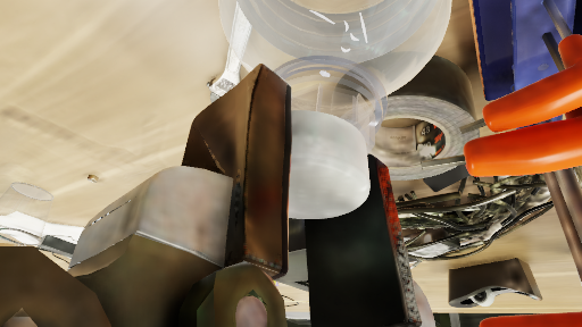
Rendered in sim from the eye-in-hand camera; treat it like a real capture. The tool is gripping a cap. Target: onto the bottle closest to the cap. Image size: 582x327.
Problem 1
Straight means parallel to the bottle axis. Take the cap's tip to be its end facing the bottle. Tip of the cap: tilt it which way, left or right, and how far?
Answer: 3° to the right
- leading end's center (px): (303, 149)
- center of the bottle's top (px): (323, 145)
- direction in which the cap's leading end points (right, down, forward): [0.08, -0.85, 0.52]
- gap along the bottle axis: 1.8 mm
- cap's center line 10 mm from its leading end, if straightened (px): (298, 190)
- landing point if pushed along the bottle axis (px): (304, 142)
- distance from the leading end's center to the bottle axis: 4.2 mm
